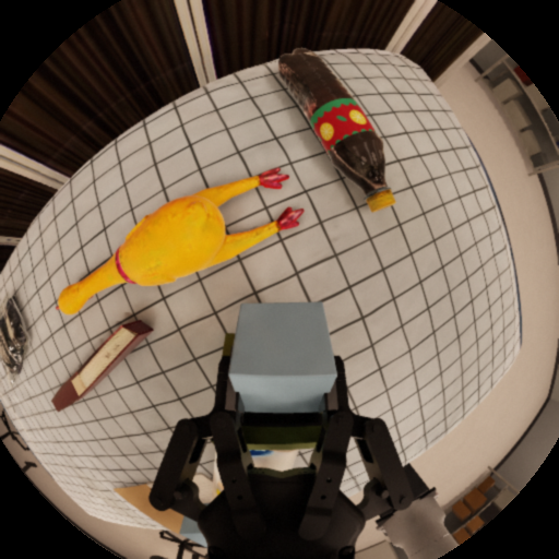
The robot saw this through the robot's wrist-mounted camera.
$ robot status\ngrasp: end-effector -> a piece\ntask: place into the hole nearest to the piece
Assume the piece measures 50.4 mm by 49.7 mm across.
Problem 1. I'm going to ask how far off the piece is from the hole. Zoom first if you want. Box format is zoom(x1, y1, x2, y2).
zoom(200, 310, 350, 460)
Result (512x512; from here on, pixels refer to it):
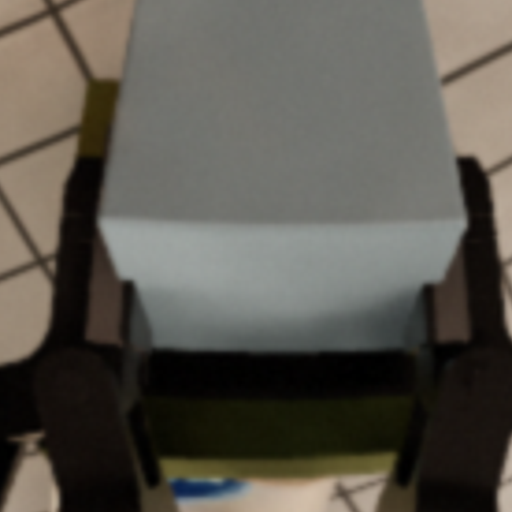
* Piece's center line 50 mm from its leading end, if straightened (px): (306, 82)
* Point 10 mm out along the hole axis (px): (275, 254)
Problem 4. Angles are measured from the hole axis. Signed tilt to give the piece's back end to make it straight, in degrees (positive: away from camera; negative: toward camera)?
+2°
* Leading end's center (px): (277, 238)
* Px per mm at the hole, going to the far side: 4.2
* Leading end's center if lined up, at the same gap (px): (275, 253)
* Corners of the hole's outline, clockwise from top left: (155, 171), (376, 174), (406, 384), (142, 387)
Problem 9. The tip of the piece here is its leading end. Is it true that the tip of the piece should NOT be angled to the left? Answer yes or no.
no
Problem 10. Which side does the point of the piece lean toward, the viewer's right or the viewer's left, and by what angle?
The viewer's right, 4°
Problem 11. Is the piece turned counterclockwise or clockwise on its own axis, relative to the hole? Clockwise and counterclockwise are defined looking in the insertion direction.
Clockwise
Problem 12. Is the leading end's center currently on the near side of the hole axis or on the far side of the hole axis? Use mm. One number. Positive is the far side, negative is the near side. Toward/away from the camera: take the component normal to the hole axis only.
3.4
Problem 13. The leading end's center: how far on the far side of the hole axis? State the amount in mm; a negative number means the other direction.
3.4
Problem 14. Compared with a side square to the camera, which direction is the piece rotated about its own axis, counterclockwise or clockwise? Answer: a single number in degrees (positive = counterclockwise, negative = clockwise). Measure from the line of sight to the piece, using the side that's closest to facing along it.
1
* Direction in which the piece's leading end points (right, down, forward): [0.00, 0.80, 0.60]
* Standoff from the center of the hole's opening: 10.6 mm
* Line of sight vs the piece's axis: 27 degrees
